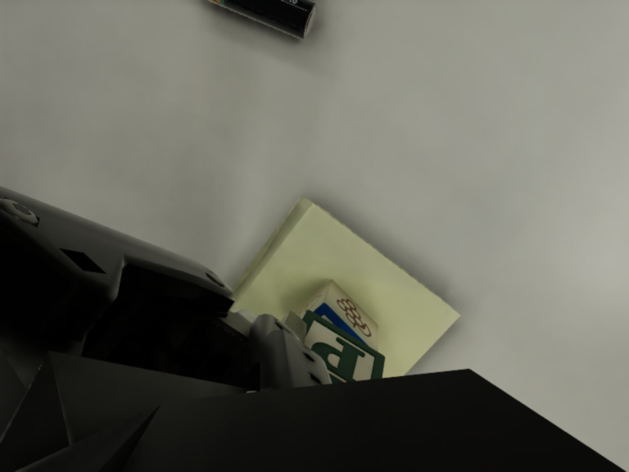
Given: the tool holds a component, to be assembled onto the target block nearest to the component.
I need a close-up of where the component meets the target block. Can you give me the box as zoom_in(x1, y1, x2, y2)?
zoom_in(190, 220, 420, 450)
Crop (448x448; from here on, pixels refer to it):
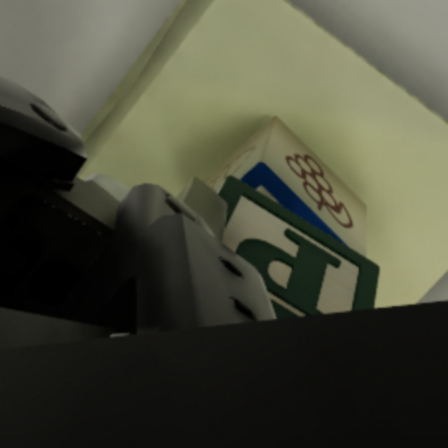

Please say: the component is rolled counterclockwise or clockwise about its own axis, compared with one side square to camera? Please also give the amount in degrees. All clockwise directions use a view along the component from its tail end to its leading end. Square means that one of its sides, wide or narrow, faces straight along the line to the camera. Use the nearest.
12° clockwise

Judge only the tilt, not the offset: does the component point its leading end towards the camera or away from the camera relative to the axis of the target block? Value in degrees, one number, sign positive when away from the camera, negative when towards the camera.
-3

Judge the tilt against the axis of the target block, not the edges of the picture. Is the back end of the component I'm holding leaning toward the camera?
No.

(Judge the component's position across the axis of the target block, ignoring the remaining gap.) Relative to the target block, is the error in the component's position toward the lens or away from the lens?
Toward the lens

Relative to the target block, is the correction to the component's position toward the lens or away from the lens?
Away from the lens

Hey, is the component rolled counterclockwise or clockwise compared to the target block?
Counterclockwise

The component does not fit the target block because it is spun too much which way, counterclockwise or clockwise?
counterclockwise

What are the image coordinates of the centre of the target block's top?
(260, 260)

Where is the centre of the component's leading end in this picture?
(261, 283)

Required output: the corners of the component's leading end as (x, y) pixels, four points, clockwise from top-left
(229, 172), (381, 266), (293, 388), (150, 299)

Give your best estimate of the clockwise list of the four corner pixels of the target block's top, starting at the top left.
(156, 255), (260, 160), (367, 265), (260, 355)

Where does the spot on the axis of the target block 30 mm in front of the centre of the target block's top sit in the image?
(240, 343)

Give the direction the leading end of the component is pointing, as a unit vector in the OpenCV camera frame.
[0.21, -0.27, 0.94]

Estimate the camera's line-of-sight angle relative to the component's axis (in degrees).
32

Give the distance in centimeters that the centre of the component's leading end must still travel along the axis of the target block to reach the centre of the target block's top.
2.31 cm

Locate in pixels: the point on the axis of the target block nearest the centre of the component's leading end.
(245, 321)

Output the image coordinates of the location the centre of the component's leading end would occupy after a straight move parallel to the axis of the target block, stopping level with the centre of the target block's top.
(275, 226)
